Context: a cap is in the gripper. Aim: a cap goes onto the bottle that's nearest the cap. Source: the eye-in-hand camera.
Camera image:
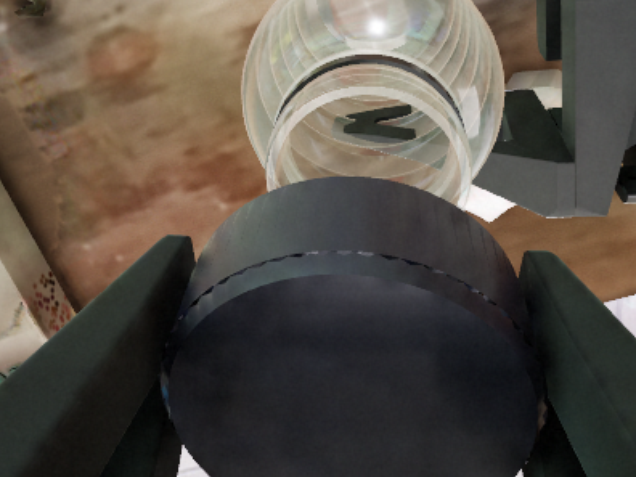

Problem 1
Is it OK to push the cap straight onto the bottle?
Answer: Not yet. Tilt the cap's tail end 6° closer to the camera, pivoting on its leading end. Move the cap 1 mm right and 4 mm farther from the camera. Then push it straight on.

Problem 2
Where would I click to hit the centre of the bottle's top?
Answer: (366, 182)

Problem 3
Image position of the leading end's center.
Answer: (352, 316)

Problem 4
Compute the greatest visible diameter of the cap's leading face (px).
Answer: 334

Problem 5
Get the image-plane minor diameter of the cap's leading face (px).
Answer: 254

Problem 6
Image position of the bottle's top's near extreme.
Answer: (371, 85)

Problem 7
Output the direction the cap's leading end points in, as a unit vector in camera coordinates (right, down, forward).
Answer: [0.10, -0.43, 0.90]

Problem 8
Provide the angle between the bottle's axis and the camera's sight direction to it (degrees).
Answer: 26

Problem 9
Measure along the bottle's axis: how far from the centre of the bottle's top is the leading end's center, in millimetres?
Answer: 43 mm

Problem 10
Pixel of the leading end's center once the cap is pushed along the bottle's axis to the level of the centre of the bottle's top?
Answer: (360, 163)

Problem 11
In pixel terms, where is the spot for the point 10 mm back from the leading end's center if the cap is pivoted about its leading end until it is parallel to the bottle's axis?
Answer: (349, 378)
